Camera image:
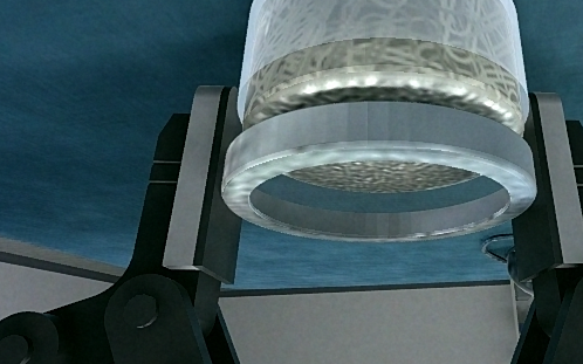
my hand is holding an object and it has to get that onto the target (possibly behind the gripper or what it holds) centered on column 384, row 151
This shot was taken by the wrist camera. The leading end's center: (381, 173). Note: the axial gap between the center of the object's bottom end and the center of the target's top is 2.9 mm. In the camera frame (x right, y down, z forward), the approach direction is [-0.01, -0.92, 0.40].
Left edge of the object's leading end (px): (232, 173)
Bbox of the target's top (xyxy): [242, 76, 525, 194]
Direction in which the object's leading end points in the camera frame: [-0.02, -0.92, 0.39]
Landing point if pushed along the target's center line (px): (381, 160)
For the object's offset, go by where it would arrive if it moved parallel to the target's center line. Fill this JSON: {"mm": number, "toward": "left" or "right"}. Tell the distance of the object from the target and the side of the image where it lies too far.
{"mm": 0.7, "toward": "left"}
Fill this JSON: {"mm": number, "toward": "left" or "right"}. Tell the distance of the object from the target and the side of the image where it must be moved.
{"mm": 0.7, "toward": "right"}
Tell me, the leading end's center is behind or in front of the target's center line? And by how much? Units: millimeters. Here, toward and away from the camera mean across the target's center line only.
Behind, 5.1 mm
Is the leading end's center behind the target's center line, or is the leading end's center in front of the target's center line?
Behind
